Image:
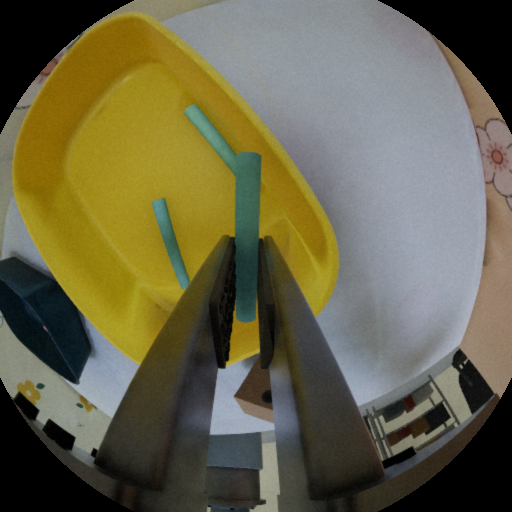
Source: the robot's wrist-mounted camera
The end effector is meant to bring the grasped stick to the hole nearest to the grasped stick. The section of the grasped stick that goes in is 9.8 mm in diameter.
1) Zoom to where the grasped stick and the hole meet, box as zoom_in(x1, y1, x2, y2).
zoom_in(120, 170, 380, 430)
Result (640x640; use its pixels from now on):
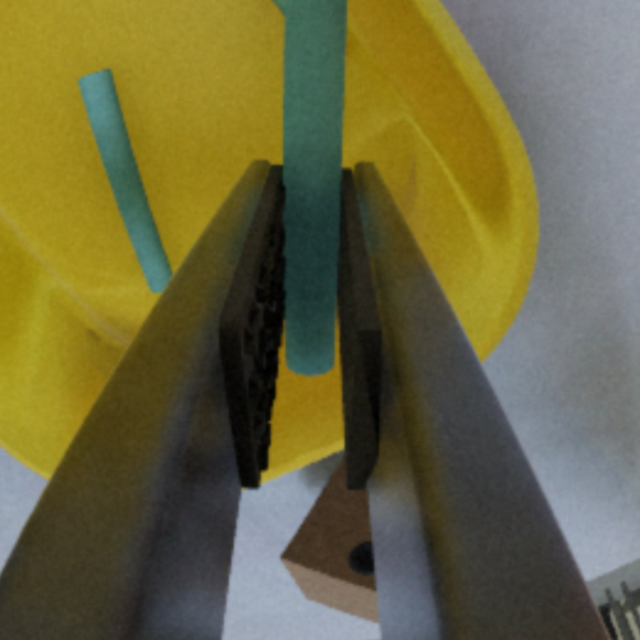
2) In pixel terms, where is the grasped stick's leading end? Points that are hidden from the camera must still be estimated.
(310, 365)
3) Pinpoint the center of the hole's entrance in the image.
(368, 557)
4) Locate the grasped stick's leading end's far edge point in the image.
(305, 354)
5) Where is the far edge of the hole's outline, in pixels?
(364, 545)
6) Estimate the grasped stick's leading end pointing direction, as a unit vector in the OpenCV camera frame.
[-0.02, 0.98, 0.18]
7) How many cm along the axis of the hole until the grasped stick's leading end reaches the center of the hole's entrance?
9.08 cm
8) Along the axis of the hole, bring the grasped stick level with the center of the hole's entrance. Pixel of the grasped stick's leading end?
(376, 569)
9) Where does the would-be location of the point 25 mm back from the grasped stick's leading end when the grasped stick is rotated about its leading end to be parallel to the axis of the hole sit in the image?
(277, 250)
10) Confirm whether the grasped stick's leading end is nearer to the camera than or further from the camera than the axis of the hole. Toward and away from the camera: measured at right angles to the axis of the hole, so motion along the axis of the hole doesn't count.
nearer
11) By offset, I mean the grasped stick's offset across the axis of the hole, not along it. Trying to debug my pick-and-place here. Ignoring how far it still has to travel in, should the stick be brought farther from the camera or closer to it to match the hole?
Farther
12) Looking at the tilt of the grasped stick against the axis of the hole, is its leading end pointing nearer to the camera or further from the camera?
nearer
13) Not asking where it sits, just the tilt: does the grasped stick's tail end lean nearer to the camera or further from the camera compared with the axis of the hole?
further
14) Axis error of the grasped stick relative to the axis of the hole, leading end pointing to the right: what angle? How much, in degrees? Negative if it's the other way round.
-15
